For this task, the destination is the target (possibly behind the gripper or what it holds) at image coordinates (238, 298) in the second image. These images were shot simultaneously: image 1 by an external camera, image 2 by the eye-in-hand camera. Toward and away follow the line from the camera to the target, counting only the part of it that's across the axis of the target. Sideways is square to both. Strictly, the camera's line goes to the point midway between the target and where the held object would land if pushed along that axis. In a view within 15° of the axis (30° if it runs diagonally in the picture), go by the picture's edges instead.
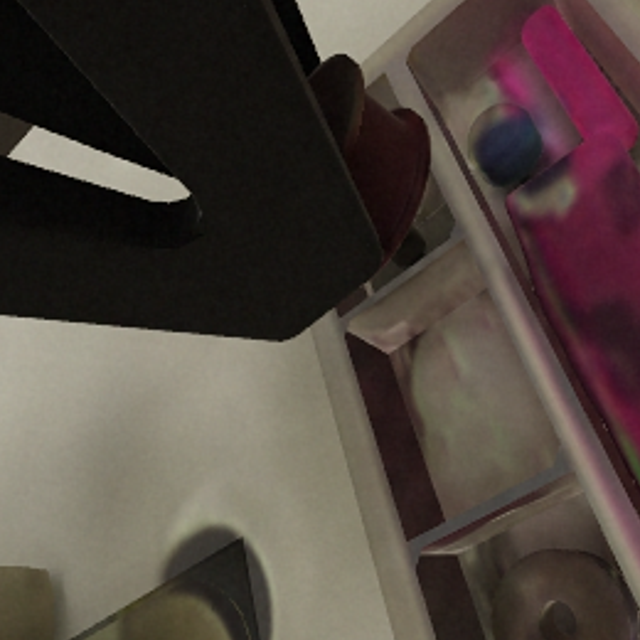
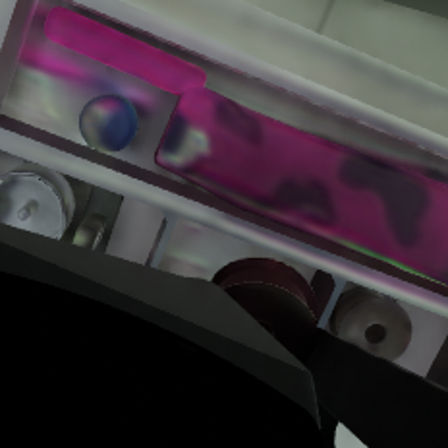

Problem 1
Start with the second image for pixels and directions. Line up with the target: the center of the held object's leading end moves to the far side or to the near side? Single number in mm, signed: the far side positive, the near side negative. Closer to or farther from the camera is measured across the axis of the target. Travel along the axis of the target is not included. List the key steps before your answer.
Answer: The second image: leading end at (259, 304), target at (238, 298)
The first image: leading end at (369, 203), target at (436, 382)
Let g be the gap along the axis, d the offset away from the second image's camera, and s the offset to the right in the second image
s ≈ 4.0 mm
In the second image it looks 2.0 mm out along the axis: 0.45 g + 0.89 d - 0.03 s = 2.0
In the first image it looks 16.1 mm out along the axis: 0.6 g - 0.08 d - 0.8 s = 16.1
Solving: g = 30.4 mm, d = -13.0 mm
=> 13.0
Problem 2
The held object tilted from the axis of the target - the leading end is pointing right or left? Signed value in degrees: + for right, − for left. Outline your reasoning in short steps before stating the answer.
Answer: Leading end at (259, 304)
10 mm back along its center line: (256, 341)
If it were straight, that would be at (269, 332)
The difference has a component of 15.4 px left
At about 5.95 px/mm, that's 15.4 / 5.95 = 2.6 mm
Its rear end leans asin(2.6 / 10) = 15° that way, so its leading end points right
=> 15
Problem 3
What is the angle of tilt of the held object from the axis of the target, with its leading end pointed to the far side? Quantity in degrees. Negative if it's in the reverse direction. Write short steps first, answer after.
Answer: Leading end at (259, 304)
10 mm back along its center line: (256, 341)
If it were straight, that would be at (269, 332)
The difference has a component of 6.3 px to the far side
At about 5.47 px/mm, that's 6.3 / 5.47 = 1.2 mm
Its rear end leans asin(1.2 / 10) = 7° that way, so its leading end points to the near side
=> -7
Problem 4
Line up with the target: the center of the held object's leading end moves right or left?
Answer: left
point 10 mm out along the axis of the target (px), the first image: (402, 362)
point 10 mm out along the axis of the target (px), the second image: (243, 317)
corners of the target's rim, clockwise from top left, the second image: (178, 216), (340, 277), (294, 375), (136, 320)
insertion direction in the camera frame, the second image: [-0.04, -0.17, 0.98]
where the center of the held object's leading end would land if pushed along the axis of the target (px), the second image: (239, 247)
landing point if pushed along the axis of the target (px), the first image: (488, 318)
